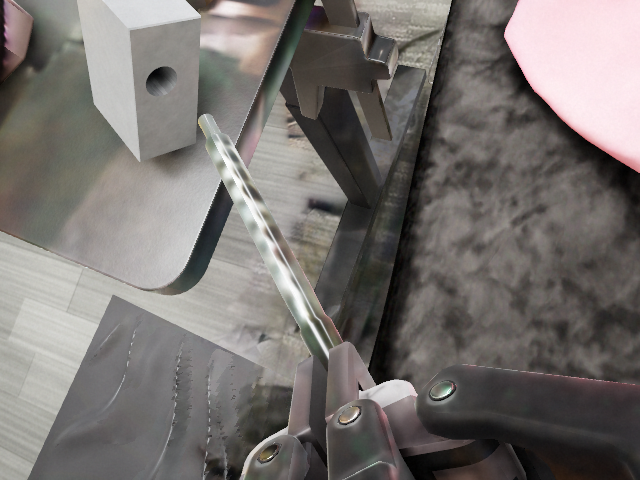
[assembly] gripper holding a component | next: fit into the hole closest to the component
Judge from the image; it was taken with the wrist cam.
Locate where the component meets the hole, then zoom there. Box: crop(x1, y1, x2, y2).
crop(110, 10, 300, 200)
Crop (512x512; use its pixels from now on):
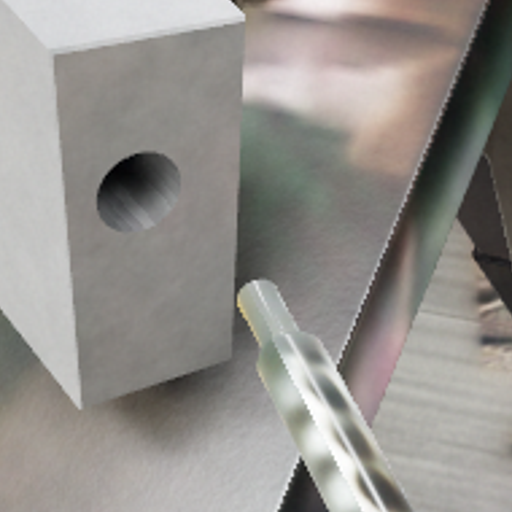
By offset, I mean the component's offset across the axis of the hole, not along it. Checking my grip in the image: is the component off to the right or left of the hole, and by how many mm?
Right, 3 mm
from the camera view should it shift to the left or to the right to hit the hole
to the left
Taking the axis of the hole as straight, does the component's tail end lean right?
No
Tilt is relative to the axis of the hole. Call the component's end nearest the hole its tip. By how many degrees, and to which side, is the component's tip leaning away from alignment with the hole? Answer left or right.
11.1 degrees, right
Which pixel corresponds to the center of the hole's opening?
(139, 193)
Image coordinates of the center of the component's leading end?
(256, 295)
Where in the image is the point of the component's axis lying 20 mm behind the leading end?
(308, 393)
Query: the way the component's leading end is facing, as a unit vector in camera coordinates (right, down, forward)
[-0.46, -0.79, 0.39]
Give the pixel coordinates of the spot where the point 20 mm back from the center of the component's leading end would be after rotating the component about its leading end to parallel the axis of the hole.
(333, 380)
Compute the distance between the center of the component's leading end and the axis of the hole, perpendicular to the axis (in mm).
3
